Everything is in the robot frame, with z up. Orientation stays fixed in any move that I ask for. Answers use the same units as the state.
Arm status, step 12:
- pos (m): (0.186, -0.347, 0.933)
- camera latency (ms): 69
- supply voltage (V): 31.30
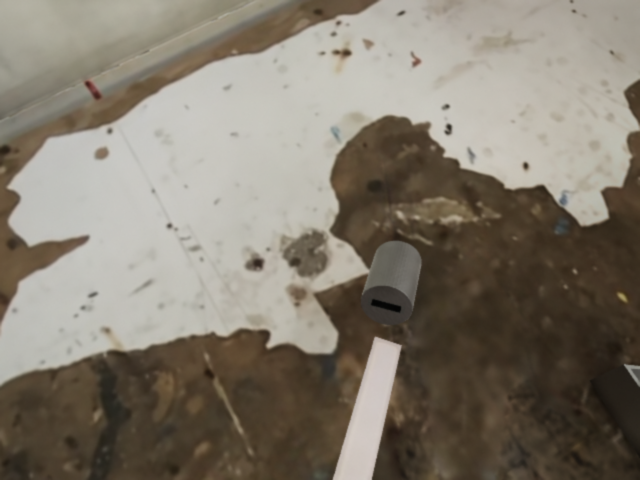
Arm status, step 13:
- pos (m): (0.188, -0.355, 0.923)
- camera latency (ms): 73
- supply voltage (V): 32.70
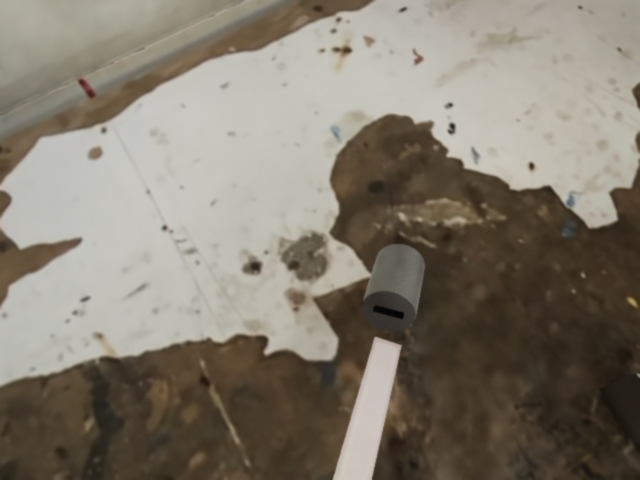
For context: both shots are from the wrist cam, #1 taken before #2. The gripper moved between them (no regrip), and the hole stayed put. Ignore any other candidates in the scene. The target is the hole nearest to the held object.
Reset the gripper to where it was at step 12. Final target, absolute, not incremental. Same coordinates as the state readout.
(0.186, -0.347, 0.933)
